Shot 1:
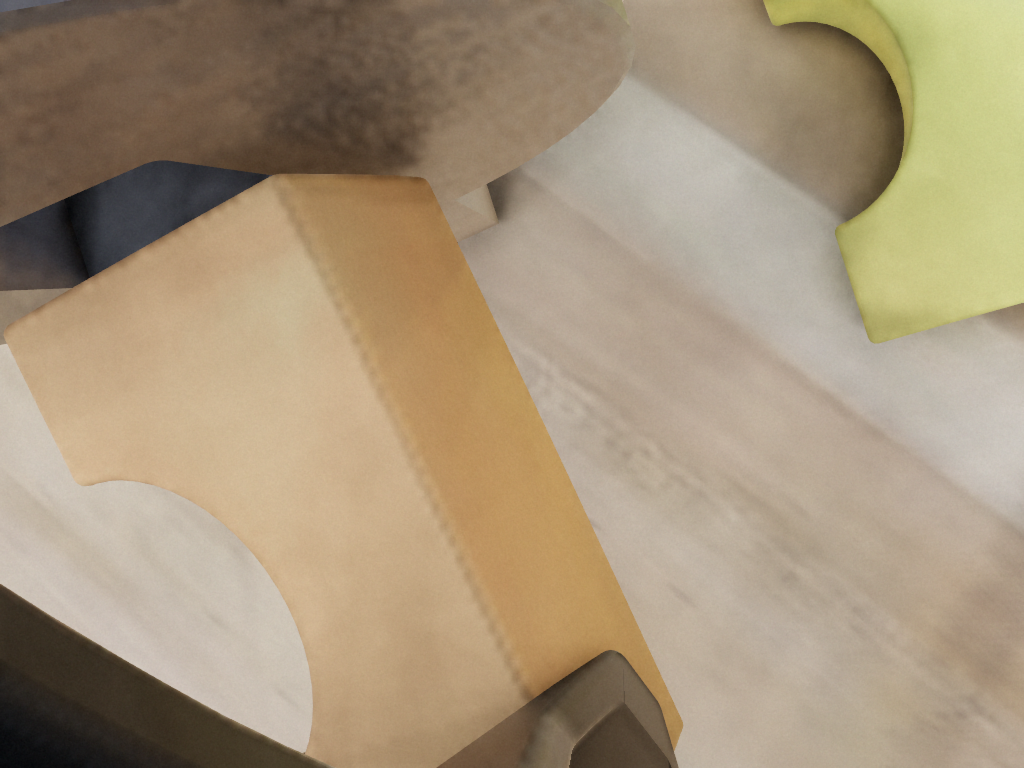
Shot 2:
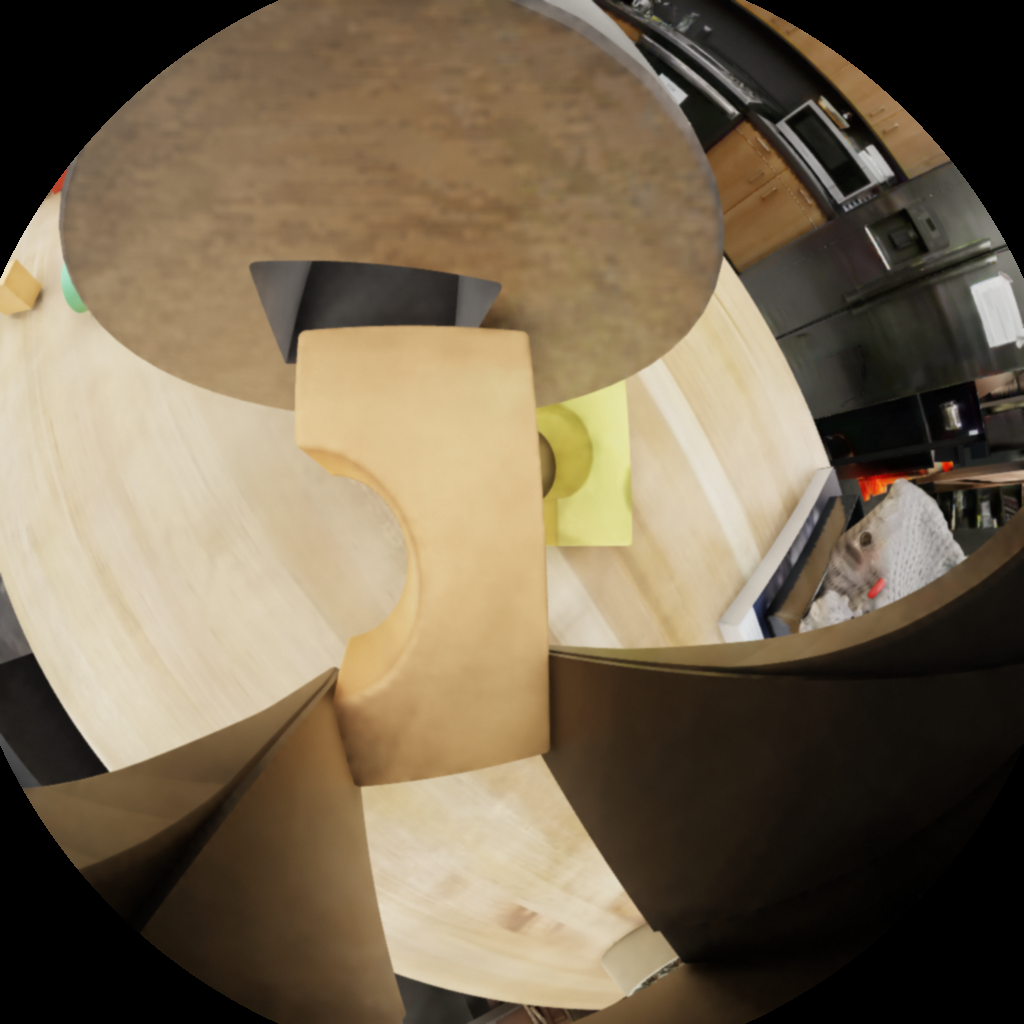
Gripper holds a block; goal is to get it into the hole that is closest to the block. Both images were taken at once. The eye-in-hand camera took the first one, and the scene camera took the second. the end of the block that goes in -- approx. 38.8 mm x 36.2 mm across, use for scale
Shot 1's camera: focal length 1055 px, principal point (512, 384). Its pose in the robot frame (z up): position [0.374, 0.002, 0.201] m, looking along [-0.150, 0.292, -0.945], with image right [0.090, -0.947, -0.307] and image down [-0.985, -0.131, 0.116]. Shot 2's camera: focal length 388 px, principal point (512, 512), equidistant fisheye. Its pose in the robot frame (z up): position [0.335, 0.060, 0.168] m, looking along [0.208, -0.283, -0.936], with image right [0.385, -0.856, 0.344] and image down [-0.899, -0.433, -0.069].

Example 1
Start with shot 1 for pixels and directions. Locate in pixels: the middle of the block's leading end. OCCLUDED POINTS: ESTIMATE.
(225, 240)
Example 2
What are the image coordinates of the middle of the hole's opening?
(116, 236)
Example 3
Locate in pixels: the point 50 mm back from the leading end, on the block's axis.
(410, 631)
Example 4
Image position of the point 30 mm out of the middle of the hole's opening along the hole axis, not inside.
(200, 494)
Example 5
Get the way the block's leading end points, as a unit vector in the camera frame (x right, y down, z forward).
[-0.42, -0.91, -0.06]
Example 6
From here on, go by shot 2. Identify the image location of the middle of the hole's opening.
(370, 326)
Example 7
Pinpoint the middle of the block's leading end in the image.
(409, 361)
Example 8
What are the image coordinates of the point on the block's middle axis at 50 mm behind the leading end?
(424, 612)
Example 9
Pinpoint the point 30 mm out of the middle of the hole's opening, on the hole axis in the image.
(353, 486)
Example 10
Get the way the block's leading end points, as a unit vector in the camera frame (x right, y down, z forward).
[-0.06, -1.00, -0.03]
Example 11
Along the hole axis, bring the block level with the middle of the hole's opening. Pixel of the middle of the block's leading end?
(411, 347)
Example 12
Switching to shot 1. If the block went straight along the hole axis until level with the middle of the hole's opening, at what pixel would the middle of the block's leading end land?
(217, 212)
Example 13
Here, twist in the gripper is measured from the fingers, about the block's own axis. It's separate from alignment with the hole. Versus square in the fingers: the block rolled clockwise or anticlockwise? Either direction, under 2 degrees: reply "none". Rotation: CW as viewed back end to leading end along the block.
anticlockwise
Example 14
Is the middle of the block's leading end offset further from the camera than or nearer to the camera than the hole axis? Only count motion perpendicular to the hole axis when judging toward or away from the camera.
further
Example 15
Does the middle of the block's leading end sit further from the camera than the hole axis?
yes
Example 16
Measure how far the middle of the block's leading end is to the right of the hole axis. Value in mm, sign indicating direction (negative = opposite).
11.1
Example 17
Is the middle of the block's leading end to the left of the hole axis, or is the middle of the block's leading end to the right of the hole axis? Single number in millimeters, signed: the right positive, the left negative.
11.1
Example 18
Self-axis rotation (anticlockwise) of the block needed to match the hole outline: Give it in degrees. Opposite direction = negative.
-2
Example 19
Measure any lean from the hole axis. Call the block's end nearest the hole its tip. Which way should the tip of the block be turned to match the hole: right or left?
Right
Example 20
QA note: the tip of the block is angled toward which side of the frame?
Left
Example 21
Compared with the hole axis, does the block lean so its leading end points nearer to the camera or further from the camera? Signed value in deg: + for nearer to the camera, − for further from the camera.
1
